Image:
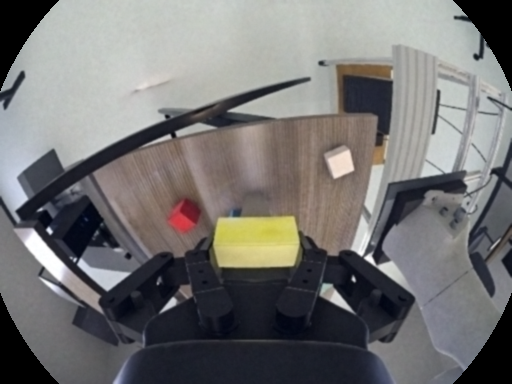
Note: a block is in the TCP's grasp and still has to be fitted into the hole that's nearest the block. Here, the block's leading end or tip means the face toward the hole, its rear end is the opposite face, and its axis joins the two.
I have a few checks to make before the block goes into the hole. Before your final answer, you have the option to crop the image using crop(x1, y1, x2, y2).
crop(210, 210, 360, 360)
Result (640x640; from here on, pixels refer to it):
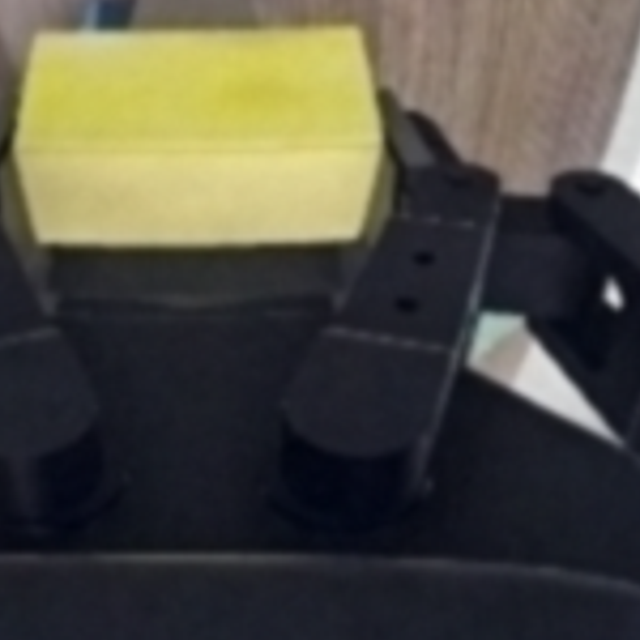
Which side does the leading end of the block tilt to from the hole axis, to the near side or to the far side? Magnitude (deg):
1° to the near side
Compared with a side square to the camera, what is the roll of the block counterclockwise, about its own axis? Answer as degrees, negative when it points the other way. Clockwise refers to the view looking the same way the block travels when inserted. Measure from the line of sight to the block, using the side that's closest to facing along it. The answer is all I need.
-1
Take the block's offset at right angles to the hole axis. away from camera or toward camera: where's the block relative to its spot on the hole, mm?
away from camera, 2.0 mm
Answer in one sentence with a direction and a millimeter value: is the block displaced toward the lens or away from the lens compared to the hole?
It is displaced 2.0 mm away from the lens.
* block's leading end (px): [197, 187]
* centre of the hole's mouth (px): [196, 223]
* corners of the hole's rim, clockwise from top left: [47, 156], [342, 156], [364, 290], [28, 290]
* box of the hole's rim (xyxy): [28, 156, 364, 290]
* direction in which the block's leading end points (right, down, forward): [0.02, 0.82, 0.57]
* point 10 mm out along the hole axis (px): [196, 195]
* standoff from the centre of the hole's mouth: 10.0 mm
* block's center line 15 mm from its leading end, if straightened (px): [197, 139]
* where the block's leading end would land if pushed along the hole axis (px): [196, 215]
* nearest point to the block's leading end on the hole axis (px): [196, 195]
